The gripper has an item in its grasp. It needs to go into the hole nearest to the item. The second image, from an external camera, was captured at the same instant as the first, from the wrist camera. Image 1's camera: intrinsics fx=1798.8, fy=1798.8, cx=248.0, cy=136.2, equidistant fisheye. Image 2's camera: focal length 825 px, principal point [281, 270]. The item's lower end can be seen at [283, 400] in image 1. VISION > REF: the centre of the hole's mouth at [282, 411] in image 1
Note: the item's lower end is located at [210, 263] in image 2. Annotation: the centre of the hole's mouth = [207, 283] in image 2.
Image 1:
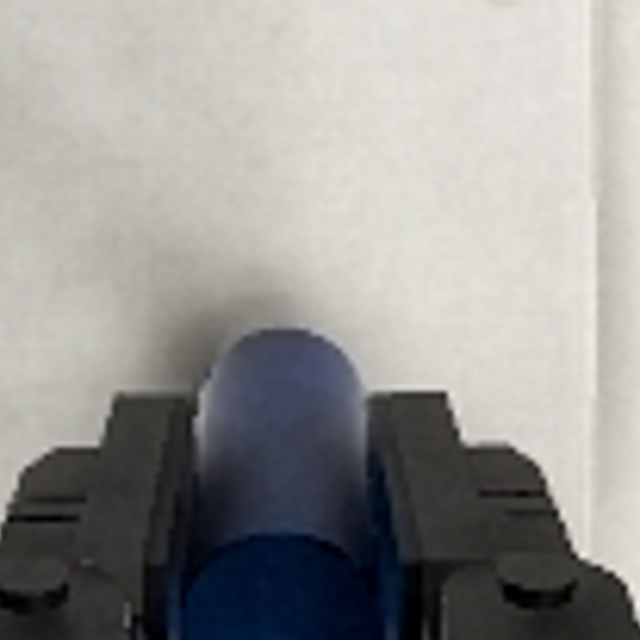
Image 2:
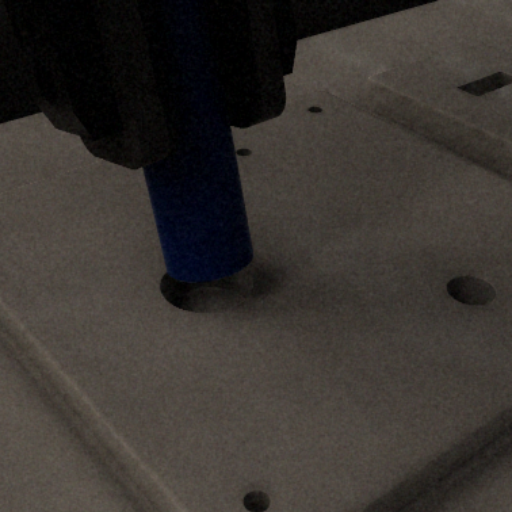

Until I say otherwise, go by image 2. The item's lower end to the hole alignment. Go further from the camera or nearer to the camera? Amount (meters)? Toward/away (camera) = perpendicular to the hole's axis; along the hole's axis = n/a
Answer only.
0.002 m further
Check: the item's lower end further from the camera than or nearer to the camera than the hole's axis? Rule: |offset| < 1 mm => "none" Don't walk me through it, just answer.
Nearer
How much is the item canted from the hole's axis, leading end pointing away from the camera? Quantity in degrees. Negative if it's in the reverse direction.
-11.1
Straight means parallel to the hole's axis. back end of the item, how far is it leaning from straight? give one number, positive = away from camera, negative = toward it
+11.1°
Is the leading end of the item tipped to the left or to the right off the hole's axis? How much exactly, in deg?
8.6° right
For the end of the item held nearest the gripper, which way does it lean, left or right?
left
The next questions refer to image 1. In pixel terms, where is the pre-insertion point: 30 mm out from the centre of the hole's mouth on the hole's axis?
[274, 453]
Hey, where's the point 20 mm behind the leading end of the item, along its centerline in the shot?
[282, 478]
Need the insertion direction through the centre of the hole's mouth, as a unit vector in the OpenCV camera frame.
[0.04, 0.03, 1.00]
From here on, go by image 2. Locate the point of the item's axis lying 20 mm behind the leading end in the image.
[189, 159]
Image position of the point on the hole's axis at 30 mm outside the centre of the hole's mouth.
[200, 138]
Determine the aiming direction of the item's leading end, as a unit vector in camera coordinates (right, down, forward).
[0.15, 0.89, 0.43]
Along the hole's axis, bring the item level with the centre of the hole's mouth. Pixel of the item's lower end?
[211, 288]
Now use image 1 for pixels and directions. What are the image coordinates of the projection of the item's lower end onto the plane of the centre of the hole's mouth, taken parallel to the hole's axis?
[284, 394]
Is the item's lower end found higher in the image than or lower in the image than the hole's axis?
Higher
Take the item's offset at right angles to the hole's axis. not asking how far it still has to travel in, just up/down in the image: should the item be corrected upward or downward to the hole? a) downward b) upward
a
